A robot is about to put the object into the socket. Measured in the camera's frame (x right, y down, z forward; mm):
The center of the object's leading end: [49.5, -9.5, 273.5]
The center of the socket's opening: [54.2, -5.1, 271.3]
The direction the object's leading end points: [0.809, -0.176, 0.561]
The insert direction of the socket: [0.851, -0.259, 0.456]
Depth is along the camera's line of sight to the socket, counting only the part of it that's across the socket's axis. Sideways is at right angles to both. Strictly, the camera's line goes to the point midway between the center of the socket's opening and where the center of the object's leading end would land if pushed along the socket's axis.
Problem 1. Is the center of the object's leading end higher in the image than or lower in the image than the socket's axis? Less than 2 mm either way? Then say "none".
Higher
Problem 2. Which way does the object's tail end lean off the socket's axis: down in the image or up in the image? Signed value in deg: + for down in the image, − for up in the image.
-3.6
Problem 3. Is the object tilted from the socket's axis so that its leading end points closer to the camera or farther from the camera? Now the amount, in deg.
Farther, 7.2°
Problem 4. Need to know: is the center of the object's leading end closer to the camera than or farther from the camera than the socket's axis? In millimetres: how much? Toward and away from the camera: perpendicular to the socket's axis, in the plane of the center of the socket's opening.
Farther, 3 mm
